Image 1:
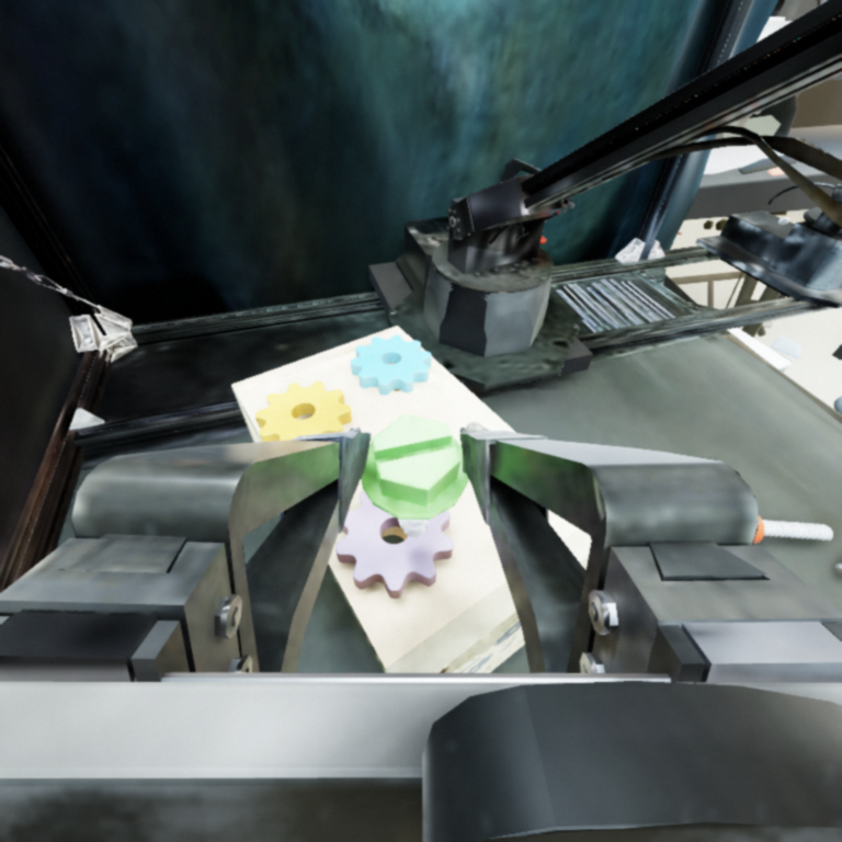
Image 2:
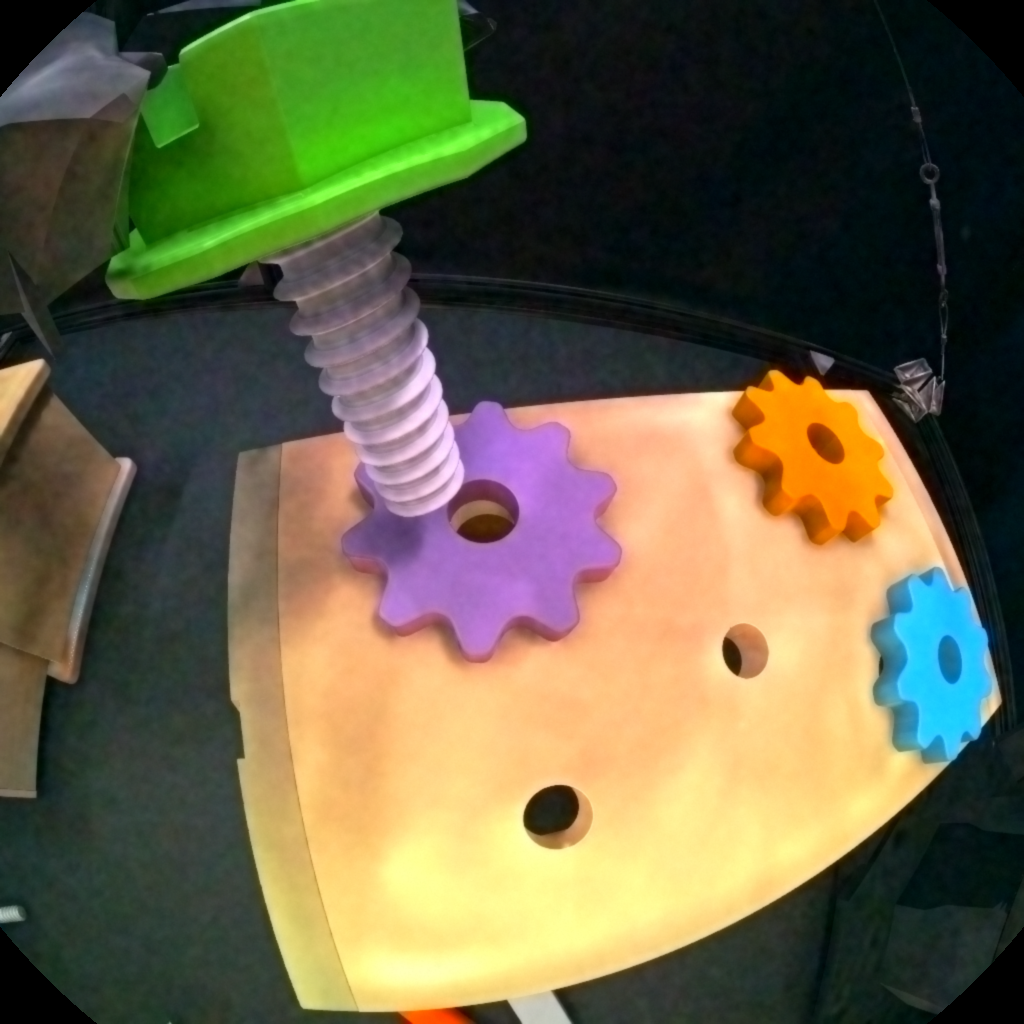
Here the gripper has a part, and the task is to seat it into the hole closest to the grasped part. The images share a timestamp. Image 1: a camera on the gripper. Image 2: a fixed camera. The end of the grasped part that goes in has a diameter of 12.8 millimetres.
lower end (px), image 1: (414, 524)
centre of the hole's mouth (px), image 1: (394, 530)
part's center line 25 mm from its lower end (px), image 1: (415, 499)
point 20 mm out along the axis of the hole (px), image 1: (392, 505)
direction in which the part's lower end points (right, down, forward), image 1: [-0.03, 0.57, 0.82]
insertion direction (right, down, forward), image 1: [-0.01, 0.70, 0.72]
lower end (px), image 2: (420, 491)
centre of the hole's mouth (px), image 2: (483, 509)
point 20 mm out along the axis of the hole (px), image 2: (486, 446)
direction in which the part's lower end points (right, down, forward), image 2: [0.07, 0.50, 0.86]
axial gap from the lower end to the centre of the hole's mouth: 16 mm
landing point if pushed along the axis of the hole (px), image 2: (429, 537)
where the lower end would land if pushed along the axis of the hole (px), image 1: (414, 544)
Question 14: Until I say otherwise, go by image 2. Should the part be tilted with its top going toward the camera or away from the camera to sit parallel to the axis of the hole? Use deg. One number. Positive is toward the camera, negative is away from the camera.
4
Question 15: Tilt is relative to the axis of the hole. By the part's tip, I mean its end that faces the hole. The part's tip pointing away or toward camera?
toward
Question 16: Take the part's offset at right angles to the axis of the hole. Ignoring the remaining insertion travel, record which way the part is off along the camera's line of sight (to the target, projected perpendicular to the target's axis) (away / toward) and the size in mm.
Toward, 5 mm
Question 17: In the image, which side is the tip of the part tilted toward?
Right
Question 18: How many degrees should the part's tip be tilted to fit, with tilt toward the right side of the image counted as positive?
-8°
